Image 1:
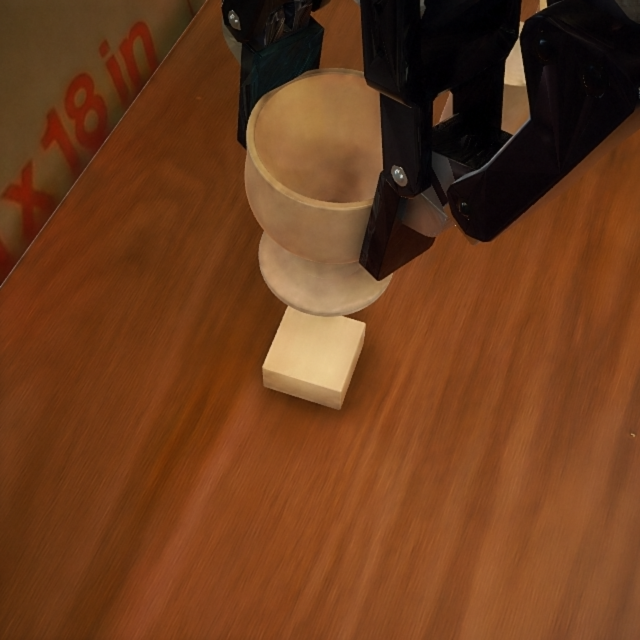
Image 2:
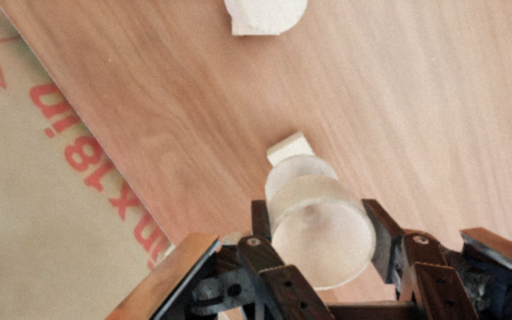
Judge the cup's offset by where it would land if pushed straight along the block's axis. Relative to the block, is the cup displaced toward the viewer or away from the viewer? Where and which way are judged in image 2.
Toward the viewer

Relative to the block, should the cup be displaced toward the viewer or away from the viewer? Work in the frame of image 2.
Away from the viewer
